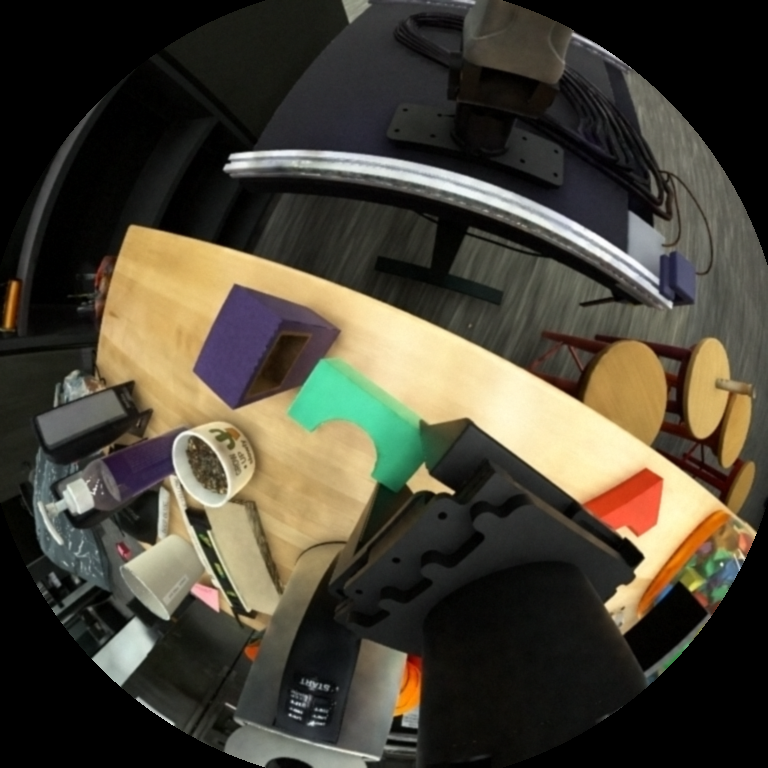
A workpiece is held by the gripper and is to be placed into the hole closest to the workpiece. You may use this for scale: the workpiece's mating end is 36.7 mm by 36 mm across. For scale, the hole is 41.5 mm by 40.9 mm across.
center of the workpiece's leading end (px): (314, 383)
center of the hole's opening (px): (280, 363)
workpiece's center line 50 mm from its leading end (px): (382, 434)
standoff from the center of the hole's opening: 25.6 mm
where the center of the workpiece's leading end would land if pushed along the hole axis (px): (282, 358)
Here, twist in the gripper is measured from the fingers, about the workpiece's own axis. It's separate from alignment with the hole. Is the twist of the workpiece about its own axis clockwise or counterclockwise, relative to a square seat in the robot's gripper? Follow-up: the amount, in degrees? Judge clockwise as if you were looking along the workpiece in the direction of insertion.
clockwise, 1.1 deg
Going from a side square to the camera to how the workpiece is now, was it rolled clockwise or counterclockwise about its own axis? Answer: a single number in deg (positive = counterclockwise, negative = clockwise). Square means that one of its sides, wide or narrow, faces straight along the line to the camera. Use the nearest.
17.1
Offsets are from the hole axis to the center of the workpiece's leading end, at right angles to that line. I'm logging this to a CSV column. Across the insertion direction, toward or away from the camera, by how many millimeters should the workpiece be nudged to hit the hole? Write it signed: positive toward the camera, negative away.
-3.4
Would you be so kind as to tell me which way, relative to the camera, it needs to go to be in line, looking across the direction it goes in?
Away from the camera
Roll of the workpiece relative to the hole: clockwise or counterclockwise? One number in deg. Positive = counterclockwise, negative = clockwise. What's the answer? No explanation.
-1.4
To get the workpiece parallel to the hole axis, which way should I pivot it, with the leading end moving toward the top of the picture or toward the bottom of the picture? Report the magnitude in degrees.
down, 0.2 deg
